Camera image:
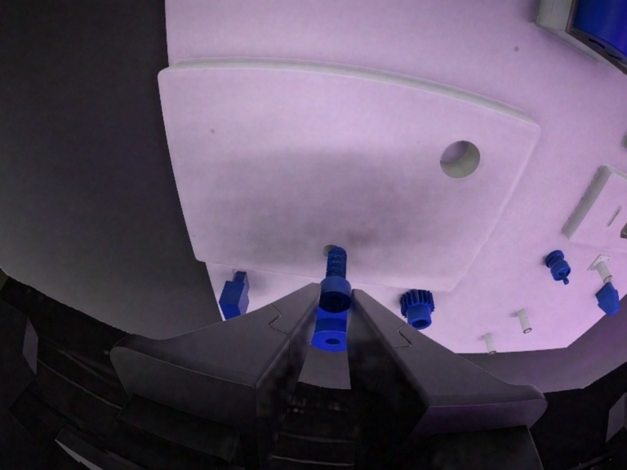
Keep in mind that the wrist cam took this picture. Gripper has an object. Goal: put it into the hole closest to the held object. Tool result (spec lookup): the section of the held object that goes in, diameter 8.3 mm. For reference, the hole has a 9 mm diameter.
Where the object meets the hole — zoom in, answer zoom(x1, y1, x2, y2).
zoom(260, 190, 390, 320)
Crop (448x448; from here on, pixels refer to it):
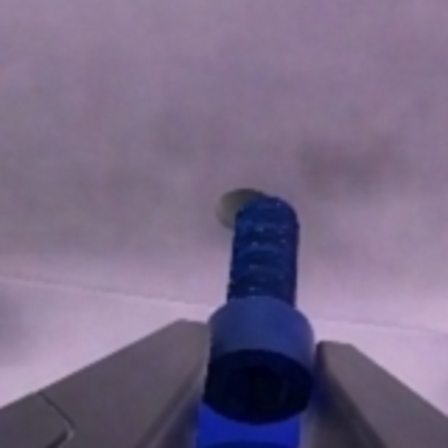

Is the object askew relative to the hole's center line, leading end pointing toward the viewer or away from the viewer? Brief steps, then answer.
If it were straight, the object would be seen about 47° from end-on
It's seen about 39° from end-on
Its tail end leans 47 - 39 = 8° toward the viewer, so its leading end points away from the viewer
Answer: Away

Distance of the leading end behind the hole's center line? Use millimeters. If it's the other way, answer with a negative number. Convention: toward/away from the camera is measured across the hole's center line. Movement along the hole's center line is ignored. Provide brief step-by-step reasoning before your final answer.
Leading end at [267, 221], hole at [246, 212]
Gap along the axis ≈ 9.5 mm
Pushed straight in, it lands at [270, 169]
Its miss has a component of 44.1 px toward the viewer
Scale that way ≈ 5.11 px/mm
Offset = 44.1 / 5.11 = 8.6 mm
Answer: -8.6

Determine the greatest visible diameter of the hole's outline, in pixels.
63

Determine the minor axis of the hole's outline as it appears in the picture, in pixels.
44

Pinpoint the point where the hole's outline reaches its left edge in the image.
[214, 210]

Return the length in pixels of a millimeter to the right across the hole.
7.0

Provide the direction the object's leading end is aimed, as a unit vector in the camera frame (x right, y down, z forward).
[0.09, -0.58, 0.81]

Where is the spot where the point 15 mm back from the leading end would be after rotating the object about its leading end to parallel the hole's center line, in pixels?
[262, 313]
